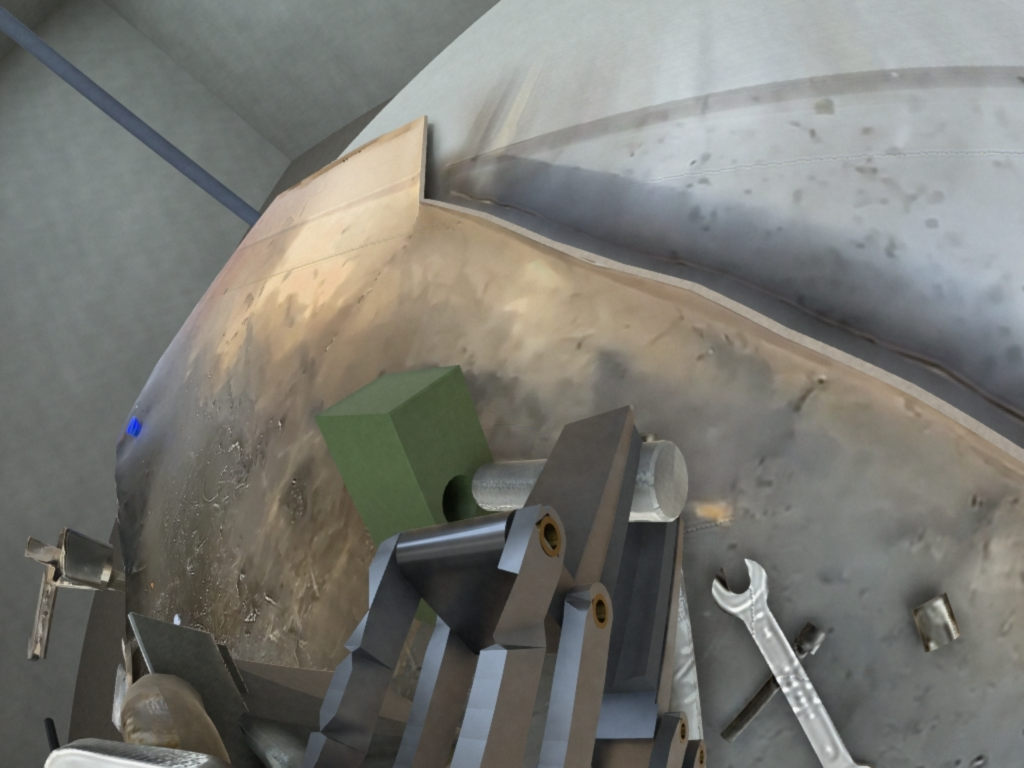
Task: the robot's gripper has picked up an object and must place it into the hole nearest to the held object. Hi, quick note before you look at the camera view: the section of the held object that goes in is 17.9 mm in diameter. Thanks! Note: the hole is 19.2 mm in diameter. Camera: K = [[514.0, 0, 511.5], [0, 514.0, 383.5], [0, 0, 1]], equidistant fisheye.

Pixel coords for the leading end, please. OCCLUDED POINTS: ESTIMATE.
[489, 486]
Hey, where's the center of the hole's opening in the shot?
[460, 501]
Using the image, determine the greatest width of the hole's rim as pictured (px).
53 px
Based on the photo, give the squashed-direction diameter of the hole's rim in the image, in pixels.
35 px
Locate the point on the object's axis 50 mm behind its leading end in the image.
[599, 483]
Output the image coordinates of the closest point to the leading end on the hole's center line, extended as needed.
[468, 502]
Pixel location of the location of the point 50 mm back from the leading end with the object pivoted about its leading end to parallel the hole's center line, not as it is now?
[612, 493]
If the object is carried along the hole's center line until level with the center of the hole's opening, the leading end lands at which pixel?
[481, 486]
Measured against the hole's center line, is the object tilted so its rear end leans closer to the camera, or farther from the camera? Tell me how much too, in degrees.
closer, 9.7 deg
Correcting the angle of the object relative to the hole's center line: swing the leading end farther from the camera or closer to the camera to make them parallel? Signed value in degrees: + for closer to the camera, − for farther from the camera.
9.7
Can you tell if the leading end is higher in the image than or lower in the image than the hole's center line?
higher
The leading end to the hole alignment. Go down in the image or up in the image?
down
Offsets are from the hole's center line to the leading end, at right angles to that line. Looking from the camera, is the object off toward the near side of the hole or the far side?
Far side
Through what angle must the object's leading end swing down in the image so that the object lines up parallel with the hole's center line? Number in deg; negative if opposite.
-3.0
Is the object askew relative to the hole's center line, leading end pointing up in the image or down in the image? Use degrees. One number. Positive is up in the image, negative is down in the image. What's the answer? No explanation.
-3.0
